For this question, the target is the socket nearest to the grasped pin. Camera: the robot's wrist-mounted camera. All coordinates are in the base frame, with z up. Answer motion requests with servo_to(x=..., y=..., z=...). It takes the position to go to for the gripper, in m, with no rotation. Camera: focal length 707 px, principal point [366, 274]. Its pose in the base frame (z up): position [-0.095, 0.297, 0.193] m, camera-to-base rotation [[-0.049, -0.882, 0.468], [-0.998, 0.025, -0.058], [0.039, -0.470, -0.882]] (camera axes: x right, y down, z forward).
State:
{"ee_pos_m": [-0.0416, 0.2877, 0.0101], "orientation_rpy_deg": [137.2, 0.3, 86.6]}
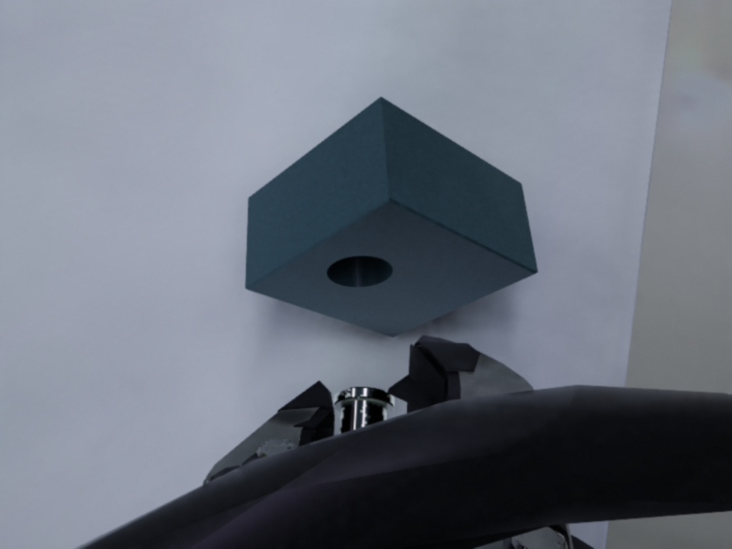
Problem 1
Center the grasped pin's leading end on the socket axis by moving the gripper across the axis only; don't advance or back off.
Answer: servo_to(x=-0.0416, y=0.2877, z=0.0177)
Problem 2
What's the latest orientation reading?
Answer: [137.2, 0.3, 86.6]
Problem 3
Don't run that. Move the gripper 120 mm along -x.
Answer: servo_to(x=-0.1616, y=0.2877, z=0.0101)
